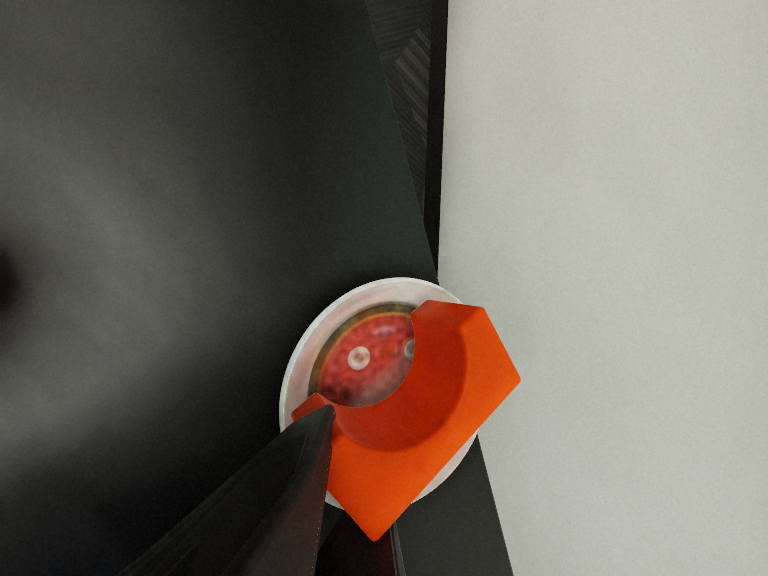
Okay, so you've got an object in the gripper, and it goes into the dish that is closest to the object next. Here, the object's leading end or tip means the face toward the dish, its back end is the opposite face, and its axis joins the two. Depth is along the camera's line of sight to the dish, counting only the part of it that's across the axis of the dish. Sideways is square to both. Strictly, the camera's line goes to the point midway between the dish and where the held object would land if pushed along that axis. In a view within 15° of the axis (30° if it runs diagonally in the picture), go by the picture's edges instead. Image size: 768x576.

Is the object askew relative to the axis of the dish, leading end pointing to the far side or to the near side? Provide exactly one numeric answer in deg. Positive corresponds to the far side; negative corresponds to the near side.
0.1
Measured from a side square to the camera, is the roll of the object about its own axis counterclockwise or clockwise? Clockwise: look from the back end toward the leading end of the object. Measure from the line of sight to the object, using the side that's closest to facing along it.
Clockwise
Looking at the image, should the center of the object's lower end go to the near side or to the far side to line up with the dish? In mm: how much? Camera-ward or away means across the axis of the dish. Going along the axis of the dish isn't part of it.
Far side, 10.5 mm
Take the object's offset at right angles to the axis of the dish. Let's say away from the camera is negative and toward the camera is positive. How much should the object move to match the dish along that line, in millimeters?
-10.5 mm
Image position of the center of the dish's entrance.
(402, 394)
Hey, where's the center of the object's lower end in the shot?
(386, 381)
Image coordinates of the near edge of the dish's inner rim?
(313, 332)
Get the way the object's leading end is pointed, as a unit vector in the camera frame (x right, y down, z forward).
[-0.42, -0.04, 0.91]
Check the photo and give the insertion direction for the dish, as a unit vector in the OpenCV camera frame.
[-0.43, -0.03, 0.90]
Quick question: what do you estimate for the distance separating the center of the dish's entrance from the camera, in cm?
12.0 cm
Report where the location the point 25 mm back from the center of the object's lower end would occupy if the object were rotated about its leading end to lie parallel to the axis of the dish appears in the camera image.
(425, 409)
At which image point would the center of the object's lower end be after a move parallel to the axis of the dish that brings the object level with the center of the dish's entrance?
(382, 379)
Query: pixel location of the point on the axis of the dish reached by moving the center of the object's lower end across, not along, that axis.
(405, 397)
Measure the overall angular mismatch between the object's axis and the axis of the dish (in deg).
0.9 deg
